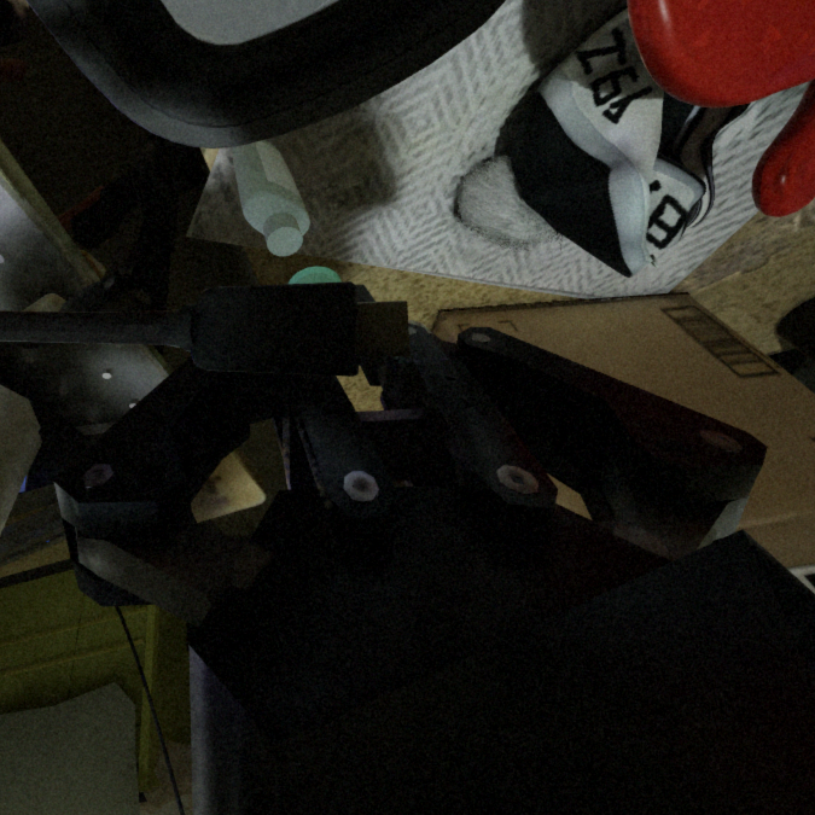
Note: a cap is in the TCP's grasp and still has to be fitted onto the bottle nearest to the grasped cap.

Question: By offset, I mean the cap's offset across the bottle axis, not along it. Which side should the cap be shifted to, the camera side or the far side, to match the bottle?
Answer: The far side, 1.8 mm.

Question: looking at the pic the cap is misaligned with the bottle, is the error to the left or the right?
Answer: to the right

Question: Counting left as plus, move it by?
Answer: 6.0 mm

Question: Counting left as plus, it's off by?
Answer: -6.0 mm
